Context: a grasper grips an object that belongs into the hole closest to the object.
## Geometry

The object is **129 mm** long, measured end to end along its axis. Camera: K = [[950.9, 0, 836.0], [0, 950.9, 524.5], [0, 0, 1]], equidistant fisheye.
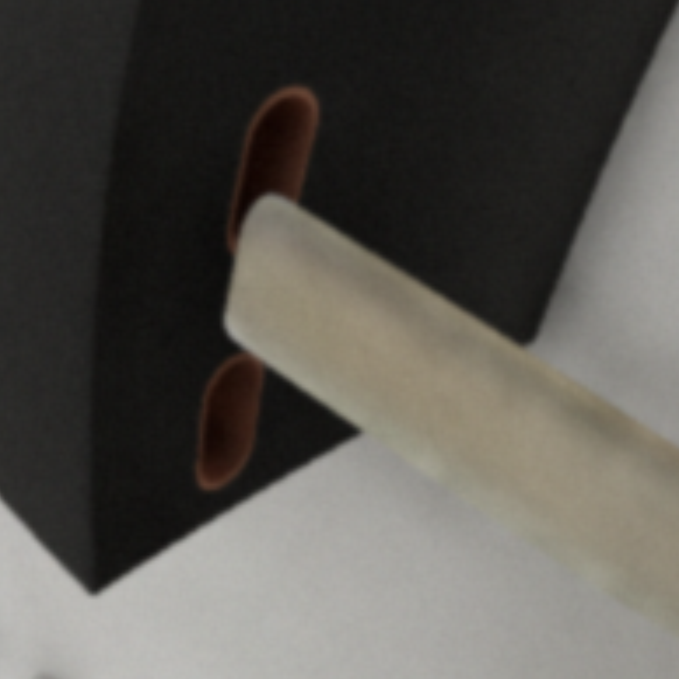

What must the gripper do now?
Tilt the object's back end 3° towards the camera, pivoting on its leading end. Shift the object 7.2 mm up in the image and 6.1 mm away from the camera. Then slide it straight in.

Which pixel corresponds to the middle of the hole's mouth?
(272, 175)

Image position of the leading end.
(247, 263)

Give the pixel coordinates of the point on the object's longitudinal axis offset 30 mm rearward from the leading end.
(540, 460)

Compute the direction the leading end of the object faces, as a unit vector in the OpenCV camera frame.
[-0.85, -0.53, -0.05]

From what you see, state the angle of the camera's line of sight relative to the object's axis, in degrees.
55°

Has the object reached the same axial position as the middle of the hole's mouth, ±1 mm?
no

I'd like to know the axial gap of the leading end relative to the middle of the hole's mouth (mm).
8.2 mm

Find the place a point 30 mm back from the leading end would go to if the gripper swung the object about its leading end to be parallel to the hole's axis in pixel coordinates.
(533, 459)

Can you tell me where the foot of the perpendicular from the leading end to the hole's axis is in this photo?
(331, 212)

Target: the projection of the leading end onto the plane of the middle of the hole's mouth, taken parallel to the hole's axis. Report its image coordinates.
(189, 221)
